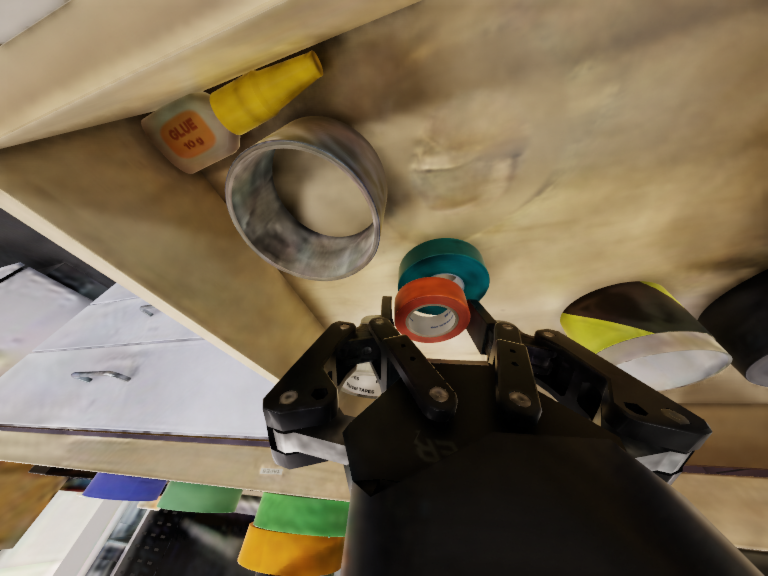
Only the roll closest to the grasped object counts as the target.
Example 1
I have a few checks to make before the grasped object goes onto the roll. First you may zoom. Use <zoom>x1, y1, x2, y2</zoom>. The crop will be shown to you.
<zoom>350, 180, 550, 380</zoom>
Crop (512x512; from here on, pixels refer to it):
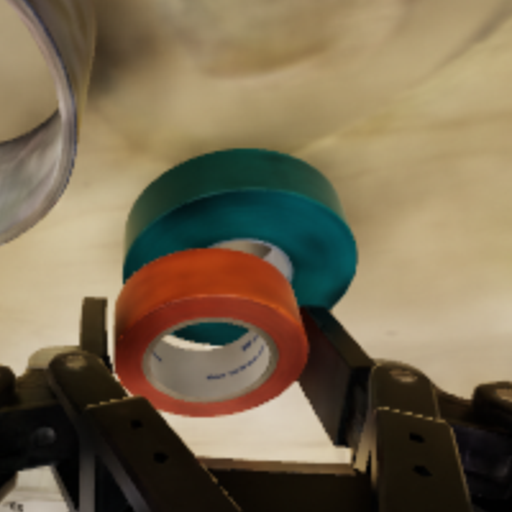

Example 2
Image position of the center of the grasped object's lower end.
[202, 313]

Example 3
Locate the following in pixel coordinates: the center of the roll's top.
[236, 279]

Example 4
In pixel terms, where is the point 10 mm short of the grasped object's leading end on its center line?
[205, 339]

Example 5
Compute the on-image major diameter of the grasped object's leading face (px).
181

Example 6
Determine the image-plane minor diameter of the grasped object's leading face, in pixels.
120

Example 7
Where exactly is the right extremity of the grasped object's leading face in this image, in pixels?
[294, 302]

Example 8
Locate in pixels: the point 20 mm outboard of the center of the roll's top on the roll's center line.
[243, 329]

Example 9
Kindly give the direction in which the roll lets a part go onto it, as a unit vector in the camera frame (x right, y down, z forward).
[0.08, -0.73, 0.68]

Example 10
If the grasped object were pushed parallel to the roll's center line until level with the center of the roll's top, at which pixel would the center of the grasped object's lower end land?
[199, 272]

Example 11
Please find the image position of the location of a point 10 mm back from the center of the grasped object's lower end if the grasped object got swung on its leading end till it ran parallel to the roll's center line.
[204, 340]

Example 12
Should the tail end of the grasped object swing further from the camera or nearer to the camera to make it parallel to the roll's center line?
further

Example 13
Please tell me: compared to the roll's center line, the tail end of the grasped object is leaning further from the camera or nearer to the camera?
nearer

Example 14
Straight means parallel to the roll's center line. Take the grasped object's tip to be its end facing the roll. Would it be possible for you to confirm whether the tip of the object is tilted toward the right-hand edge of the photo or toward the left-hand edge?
It is tilted toward the left-hand edge.

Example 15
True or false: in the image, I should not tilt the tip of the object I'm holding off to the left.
True

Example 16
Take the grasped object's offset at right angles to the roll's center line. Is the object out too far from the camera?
No

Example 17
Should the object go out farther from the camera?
Yes
